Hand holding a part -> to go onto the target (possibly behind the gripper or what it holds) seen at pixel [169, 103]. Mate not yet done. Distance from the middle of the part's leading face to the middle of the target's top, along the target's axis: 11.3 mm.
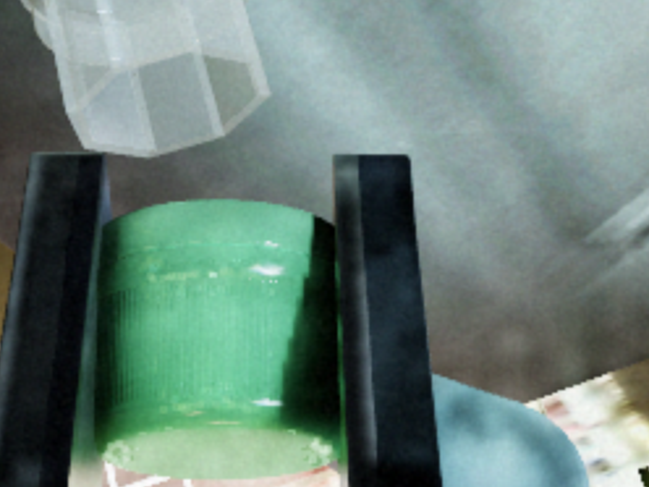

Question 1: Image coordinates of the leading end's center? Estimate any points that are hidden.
(217, 244)

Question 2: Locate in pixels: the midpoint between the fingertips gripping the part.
(222, 213)

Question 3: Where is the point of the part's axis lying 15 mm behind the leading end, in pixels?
(219, 401)

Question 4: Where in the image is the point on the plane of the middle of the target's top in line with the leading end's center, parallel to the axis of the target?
(192, 143)

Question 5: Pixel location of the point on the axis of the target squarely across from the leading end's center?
(195, 207)

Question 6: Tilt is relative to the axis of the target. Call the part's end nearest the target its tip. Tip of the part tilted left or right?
Right

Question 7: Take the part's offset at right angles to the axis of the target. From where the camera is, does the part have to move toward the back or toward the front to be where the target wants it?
front

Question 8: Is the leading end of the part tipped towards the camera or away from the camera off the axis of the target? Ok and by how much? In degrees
towards, 4°

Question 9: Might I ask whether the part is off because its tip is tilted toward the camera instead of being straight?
Yes

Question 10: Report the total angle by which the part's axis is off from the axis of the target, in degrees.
14°
